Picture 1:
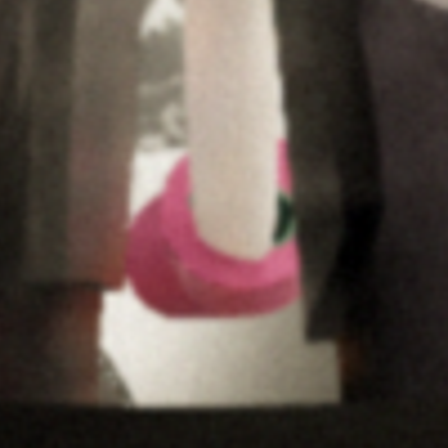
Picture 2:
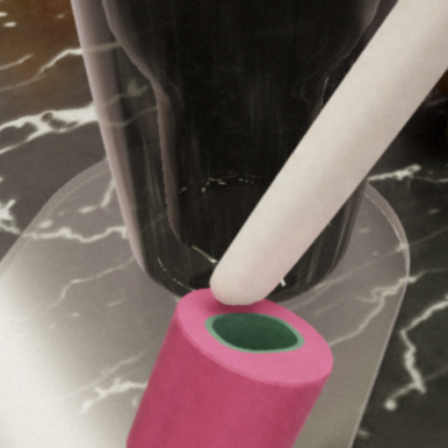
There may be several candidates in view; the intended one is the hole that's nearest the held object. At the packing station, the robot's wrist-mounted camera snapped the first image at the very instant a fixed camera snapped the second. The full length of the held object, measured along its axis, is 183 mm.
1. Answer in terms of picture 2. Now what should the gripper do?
Swing the held object's rear end 12 degrees left and 5 degrees away from the camera, pivoting on its leading end. Move the held object 6.4 mm right and 3.9 mm toward the camera. Then push it straight in.
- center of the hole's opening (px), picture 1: [244, 207]
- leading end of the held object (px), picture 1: [234, 247]
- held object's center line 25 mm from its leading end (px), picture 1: [233, 180]
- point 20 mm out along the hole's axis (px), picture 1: [243, 179]
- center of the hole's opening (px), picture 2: [255, 332]
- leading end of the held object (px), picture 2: [228, 301]
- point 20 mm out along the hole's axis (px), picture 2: [300, 230]
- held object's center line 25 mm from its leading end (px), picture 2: [308, 191]
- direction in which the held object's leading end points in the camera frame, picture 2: [-0.43, 0.68, 0.60]
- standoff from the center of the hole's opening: 1.5 mm
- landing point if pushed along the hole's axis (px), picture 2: [225, 308]
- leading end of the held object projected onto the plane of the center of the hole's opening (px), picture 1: [234, 249]
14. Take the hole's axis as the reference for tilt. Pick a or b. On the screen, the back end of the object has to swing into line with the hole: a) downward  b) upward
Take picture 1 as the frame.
a
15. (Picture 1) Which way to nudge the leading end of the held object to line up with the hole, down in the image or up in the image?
up
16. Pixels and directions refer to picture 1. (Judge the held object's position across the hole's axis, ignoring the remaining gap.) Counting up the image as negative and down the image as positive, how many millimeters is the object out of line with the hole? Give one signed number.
+7.3 mm
